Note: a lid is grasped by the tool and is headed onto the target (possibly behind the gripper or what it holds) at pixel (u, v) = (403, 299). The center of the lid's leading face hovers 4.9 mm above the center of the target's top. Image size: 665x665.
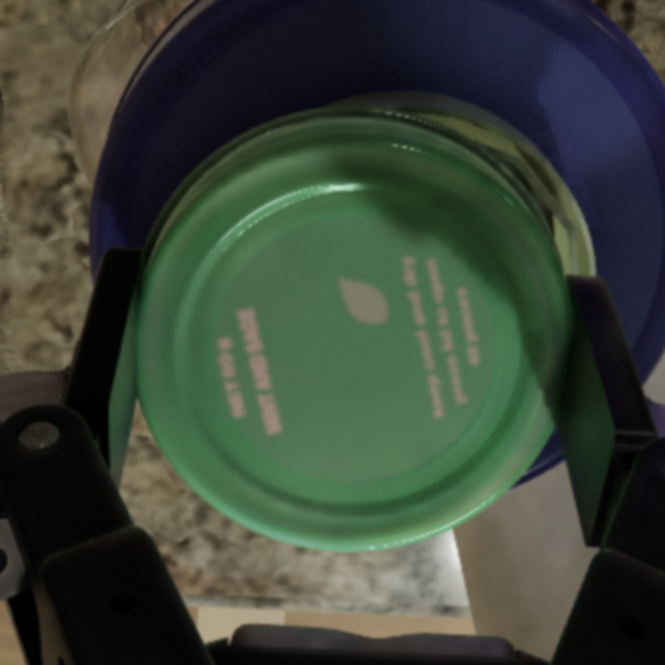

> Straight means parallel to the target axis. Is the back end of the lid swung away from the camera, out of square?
No
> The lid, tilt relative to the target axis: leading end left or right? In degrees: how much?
right, 1°
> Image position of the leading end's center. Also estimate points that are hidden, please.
x=350, y=316
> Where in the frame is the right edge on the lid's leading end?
x=564, y=277
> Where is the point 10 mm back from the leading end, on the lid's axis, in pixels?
x=353, y=341
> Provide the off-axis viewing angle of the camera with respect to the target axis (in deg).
27°
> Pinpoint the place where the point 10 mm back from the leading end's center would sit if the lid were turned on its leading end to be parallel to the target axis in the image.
x=354, y=345
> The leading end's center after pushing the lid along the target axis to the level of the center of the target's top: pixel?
x=349, y=303
